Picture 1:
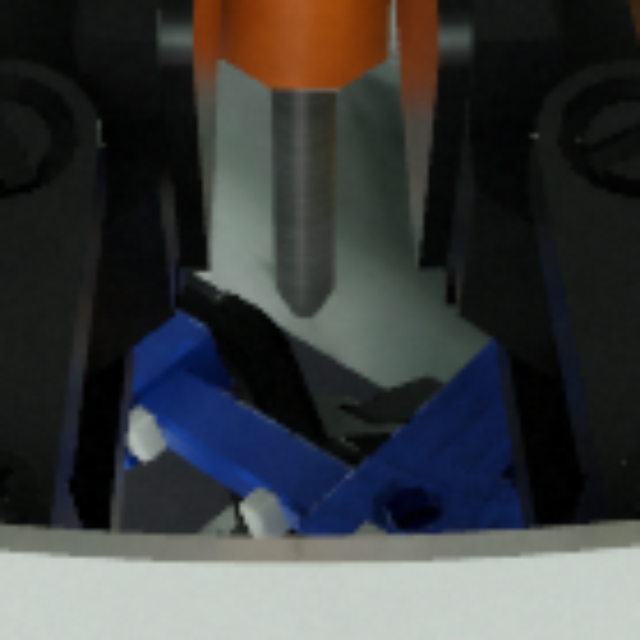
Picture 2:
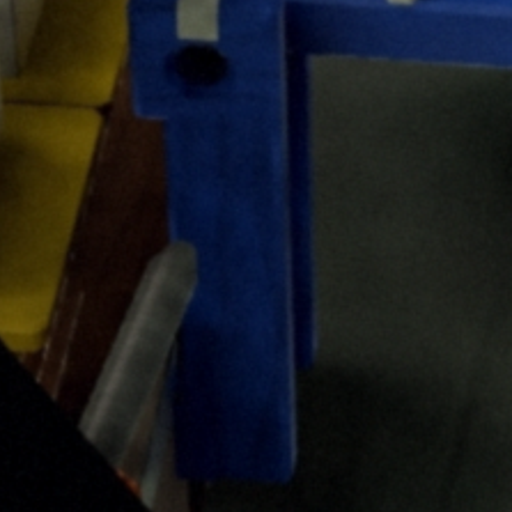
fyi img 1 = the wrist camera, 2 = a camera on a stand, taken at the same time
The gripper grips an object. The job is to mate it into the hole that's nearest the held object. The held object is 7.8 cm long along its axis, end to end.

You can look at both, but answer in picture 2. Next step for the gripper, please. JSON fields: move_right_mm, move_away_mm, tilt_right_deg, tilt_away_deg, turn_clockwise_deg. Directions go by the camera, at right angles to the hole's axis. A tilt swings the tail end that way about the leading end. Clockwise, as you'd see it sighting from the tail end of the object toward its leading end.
{"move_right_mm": -3.3, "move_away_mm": 2.1, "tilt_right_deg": 7, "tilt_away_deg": -11, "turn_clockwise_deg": 0}
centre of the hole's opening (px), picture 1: (411,503)
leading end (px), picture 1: (304,309)
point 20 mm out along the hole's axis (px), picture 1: (372,401)
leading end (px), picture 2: (184,247)
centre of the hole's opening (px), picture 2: (199,71)
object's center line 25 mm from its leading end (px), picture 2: (113,413)
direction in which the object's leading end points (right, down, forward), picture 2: [0.29, -0.72, 0.63]
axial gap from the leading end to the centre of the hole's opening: 35 mm
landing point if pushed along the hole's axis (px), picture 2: (228,64)
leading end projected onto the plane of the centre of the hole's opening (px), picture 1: (379,497)
